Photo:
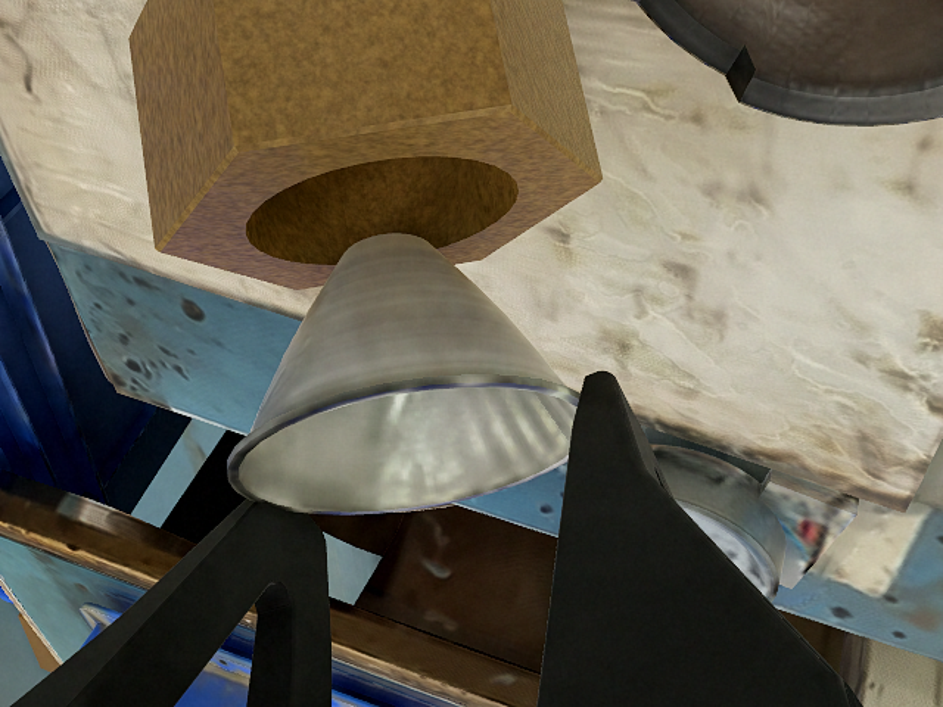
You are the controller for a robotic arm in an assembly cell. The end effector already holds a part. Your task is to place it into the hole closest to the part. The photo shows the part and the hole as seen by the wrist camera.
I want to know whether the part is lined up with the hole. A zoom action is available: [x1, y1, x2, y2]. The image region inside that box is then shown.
[150, 100, 630, 580]
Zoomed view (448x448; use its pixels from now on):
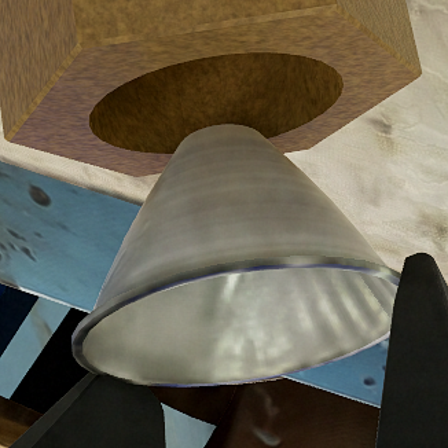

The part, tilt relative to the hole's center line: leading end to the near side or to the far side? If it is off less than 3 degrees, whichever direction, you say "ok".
far side

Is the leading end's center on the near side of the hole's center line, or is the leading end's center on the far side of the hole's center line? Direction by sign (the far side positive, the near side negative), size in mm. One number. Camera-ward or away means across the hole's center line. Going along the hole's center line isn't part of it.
10.8

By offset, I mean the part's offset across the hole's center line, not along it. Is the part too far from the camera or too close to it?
Too far from the camera, by 10.8 mm.

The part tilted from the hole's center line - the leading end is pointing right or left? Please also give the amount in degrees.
right, 1 degree

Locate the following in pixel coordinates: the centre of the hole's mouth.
(218, 109)

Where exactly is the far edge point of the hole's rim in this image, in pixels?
(225, 149)

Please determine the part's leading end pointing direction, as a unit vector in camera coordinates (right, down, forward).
[-0.16, -0.90, 0.41]

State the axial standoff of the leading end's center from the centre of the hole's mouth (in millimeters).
2.3 mm

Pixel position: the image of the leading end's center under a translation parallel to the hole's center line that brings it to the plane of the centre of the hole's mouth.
(218, 134)

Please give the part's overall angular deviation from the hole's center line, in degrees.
12 degrees
